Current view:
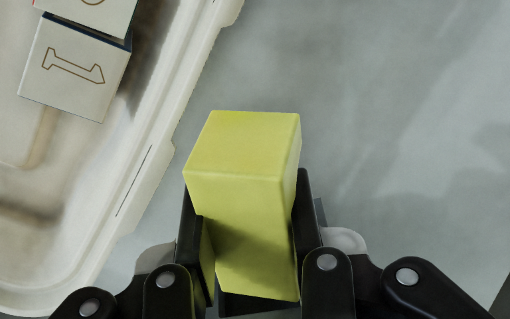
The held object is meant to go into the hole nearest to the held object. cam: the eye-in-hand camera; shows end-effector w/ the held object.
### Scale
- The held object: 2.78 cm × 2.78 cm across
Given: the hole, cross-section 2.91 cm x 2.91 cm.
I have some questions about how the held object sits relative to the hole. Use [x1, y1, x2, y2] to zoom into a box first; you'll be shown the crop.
[140, 19, 440, 319]
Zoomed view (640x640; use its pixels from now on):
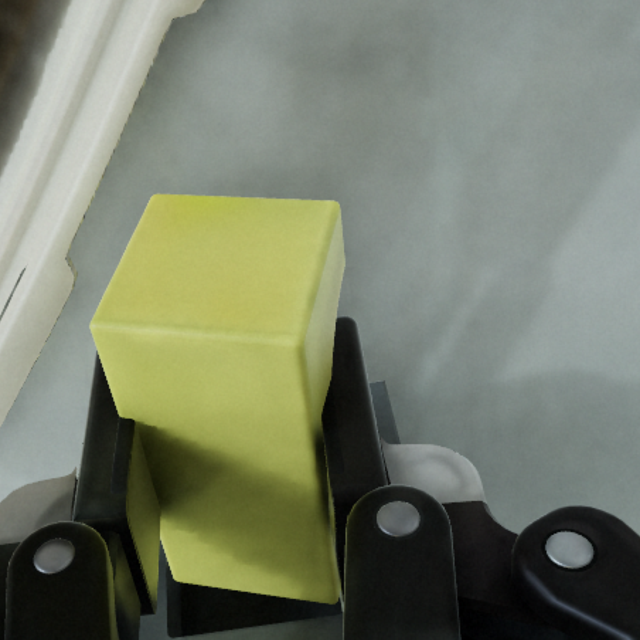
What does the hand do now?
Turn the held object 18 degrees counterclockwise, as seen from its tail end. Shift the held object 5 mm left and 2 mm toward the camera. Then guide it straight in.
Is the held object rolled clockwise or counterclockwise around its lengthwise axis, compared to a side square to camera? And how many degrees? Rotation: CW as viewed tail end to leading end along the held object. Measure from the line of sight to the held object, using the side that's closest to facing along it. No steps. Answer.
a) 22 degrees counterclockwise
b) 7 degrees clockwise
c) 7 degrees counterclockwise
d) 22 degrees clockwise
d
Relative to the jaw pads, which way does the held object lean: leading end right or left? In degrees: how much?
Right, 2 degrees
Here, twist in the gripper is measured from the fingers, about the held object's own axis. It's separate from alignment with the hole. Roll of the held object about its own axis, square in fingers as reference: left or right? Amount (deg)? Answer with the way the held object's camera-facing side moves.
Left, 16 degrees
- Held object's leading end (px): (272, 523)
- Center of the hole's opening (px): (248, 550)
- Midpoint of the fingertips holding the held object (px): (231, 372)
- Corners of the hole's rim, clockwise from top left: (164, 495), (321, 472), (345, 613), (167, 638)
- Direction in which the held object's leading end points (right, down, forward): [0.13, 0.73, 0.67]
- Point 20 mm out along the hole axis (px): (232, 478)
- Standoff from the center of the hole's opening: 4 mm
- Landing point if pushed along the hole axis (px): (274, 536)
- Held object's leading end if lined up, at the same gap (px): (246, 538)
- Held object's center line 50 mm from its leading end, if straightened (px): (231, 310)
